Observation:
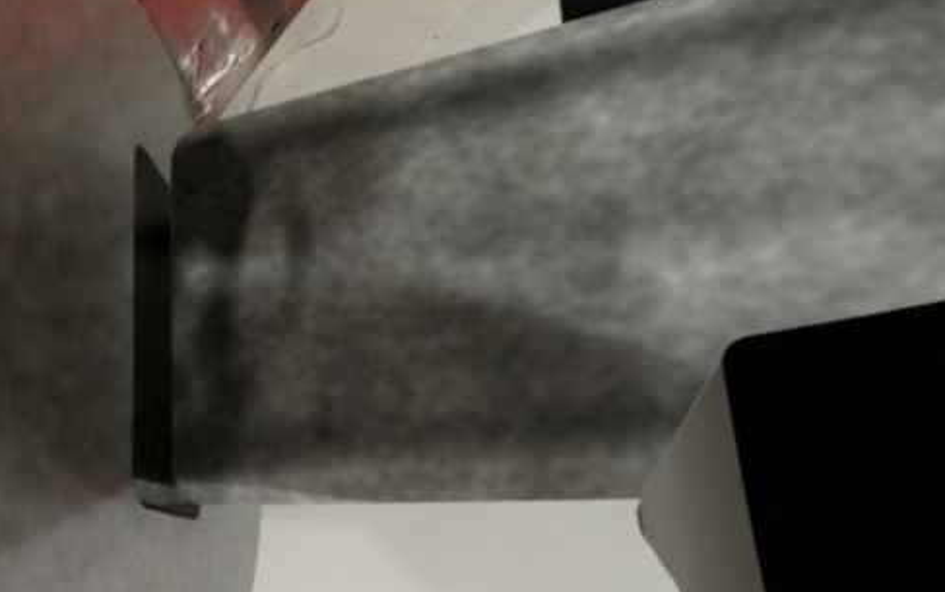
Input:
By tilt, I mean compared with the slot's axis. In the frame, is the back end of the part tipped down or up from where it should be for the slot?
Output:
down
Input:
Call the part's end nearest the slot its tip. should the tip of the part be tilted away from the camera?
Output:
no
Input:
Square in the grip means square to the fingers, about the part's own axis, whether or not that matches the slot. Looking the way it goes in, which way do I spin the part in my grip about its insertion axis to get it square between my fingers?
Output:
Clockwise
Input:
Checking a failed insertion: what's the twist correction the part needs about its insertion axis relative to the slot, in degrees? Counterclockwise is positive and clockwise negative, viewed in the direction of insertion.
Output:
-7°
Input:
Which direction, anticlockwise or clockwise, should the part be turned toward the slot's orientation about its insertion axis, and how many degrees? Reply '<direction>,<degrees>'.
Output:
clockwise,7
